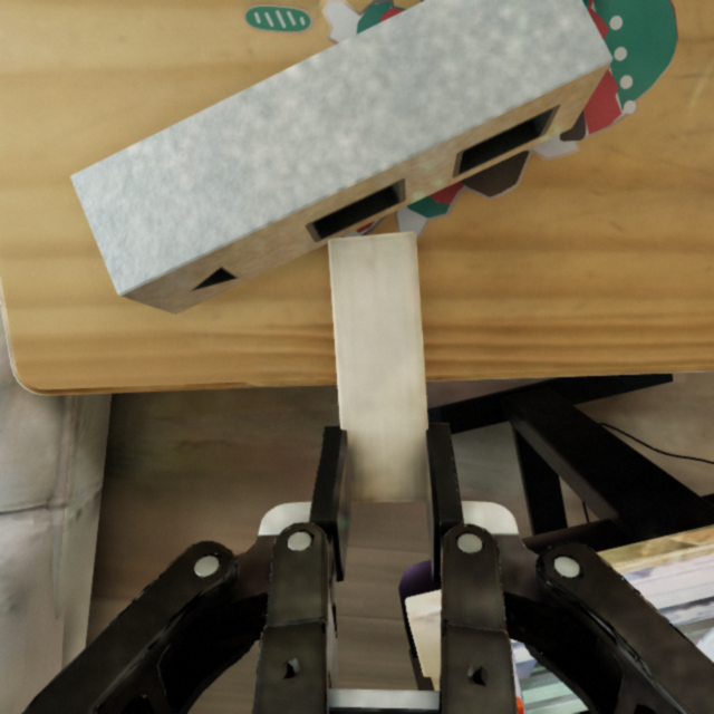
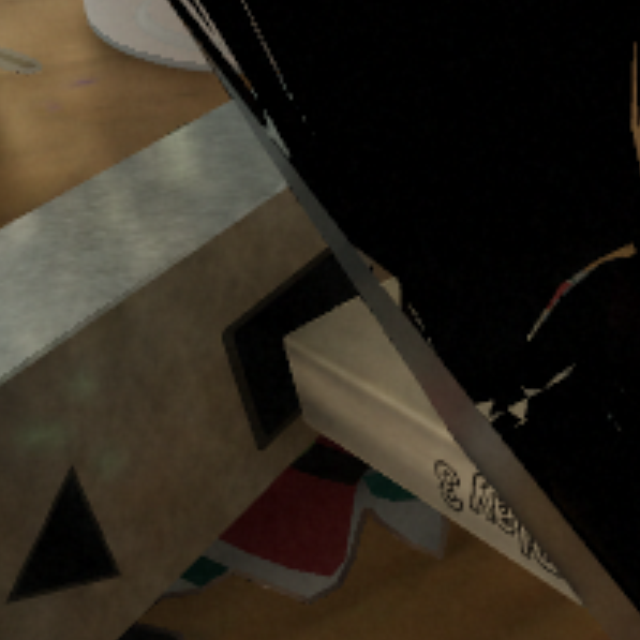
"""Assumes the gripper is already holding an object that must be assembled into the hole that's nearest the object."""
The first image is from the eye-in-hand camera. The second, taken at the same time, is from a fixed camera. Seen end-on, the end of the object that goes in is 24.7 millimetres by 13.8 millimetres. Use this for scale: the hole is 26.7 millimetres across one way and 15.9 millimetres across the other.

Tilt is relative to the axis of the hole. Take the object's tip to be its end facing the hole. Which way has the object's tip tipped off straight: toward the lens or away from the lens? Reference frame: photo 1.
Toward the lens, by 4°.
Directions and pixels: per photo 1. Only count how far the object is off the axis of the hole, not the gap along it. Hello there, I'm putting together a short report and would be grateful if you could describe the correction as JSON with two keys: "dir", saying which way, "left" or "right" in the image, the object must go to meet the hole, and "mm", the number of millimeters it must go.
{"dir": "left", "mm": 0.8}
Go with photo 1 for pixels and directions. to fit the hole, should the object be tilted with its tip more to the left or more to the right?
left
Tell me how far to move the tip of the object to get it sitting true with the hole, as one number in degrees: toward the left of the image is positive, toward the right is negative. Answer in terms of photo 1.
21°
